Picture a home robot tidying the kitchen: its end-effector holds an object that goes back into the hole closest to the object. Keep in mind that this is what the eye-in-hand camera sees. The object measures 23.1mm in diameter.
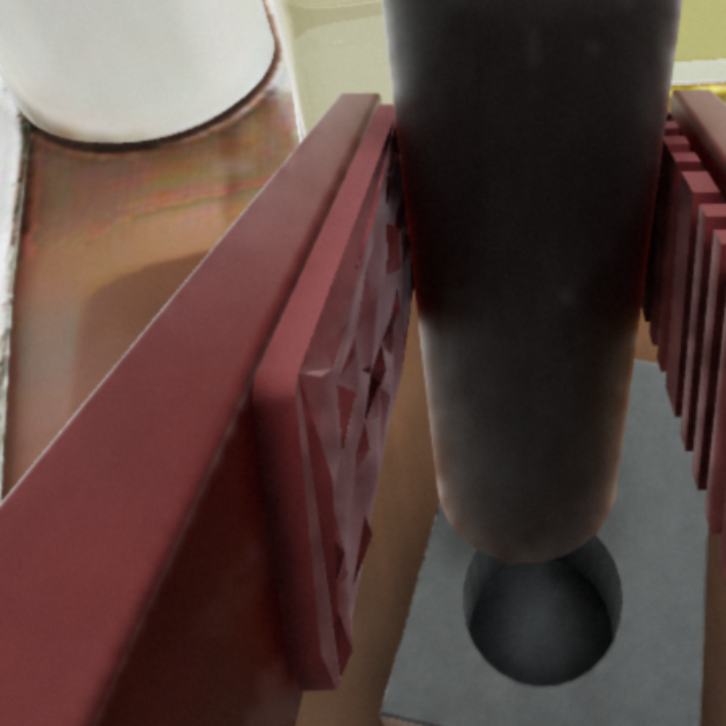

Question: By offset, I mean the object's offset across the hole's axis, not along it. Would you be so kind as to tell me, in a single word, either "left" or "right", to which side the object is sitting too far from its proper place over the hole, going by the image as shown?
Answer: left
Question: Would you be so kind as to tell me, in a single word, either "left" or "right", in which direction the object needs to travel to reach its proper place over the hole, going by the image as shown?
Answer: right
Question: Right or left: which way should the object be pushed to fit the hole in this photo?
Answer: It should be pushed to the right.
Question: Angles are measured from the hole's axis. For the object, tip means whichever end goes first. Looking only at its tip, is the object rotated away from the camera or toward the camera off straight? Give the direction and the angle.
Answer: Toward the camera, 7°
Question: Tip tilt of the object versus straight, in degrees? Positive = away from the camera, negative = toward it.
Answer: -7°
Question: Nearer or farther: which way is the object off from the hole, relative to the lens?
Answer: Farther
